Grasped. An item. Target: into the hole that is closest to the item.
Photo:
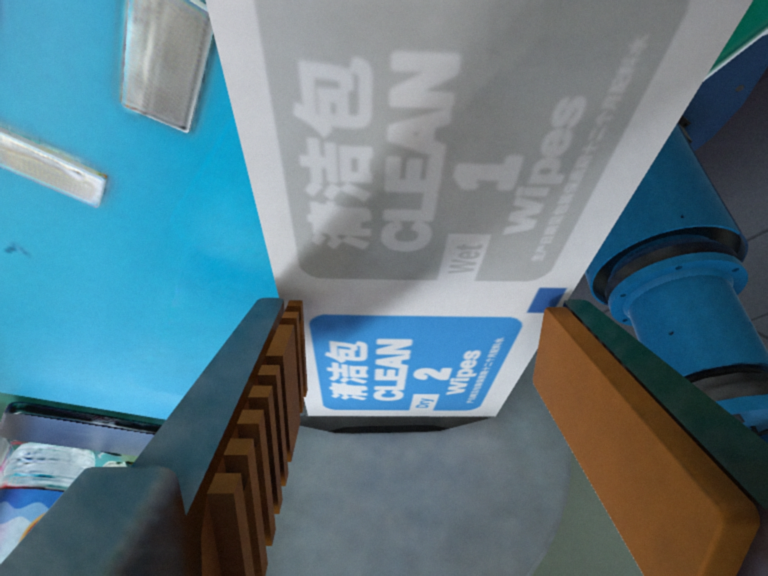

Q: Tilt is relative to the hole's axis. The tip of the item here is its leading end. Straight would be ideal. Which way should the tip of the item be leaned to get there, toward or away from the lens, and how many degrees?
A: Away from the lens, 3°
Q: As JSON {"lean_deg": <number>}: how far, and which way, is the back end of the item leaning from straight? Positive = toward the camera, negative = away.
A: {"lean_deg": -3}
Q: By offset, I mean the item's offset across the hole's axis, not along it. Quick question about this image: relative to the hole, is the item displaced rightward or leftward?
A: It's displaced rightward.
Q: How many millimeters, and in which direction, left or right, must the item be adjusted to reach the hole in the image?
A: 4 mm, left
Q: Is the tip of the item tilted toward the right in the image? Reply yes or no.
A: no
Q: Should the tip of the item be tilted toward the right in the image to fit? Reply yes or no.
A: yes
